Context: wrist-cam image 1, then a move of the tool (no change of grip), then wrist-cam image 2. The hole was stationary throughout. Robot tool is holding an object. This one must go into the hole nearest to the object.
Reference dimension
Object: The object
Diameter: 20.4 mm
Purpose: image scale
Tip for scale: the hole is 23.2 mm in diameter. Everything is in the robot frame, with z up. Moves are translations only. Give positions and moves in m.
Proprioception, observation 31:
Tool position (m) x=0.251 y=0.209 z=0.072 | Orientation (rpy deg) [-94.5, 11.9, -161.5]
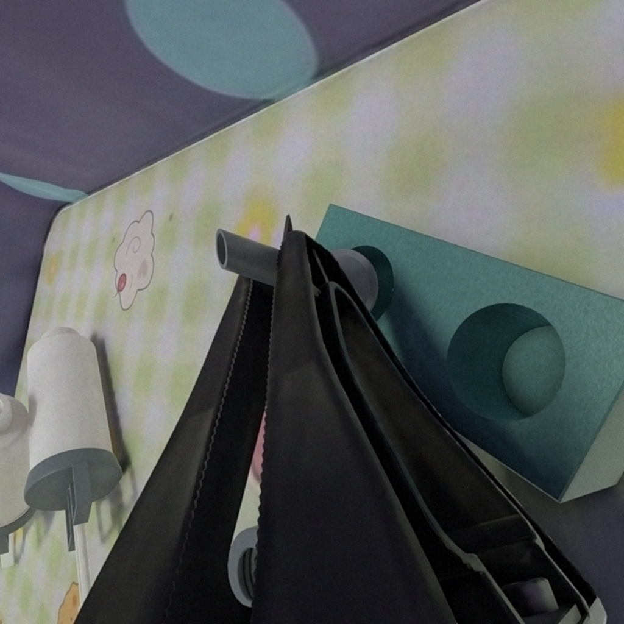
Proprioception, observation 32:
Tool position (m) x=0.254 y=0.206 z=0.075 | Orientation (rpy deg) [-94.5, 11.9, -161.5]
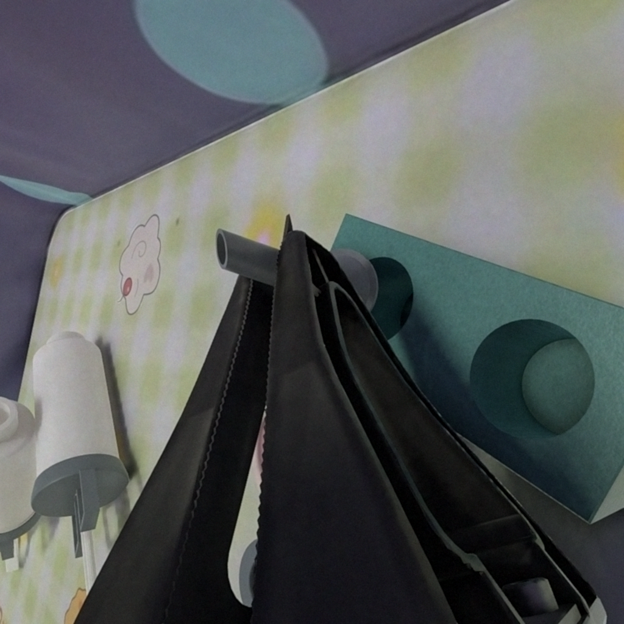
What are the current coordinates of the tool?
x=0.254 y=0.206 z=0.075
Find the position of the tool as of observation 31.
x=0.251 y=0.209 z=0.072
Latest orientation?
[-94.5, 11.9, -161.5]
